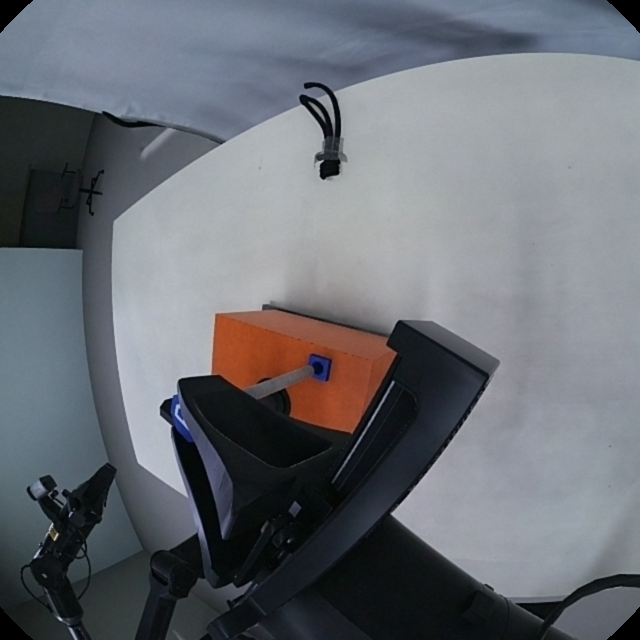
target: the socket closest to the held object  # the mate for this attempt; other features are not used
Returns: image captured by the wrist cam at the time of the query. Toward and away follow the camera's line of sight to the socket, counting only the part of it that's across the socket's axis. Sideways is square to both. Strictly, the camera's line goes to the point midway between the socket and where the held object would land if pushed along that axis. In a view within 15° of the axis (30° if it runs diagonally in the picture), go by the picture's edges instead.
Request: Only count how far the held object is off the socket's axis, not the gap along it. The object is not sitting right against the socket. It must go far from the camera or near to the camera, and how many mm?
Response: Far from the camera, by 1.9 mm.

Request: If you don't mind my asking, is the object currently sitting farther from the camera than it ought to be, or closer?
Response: closer

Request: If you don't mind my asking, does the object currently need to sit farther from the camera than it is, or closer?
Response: farther
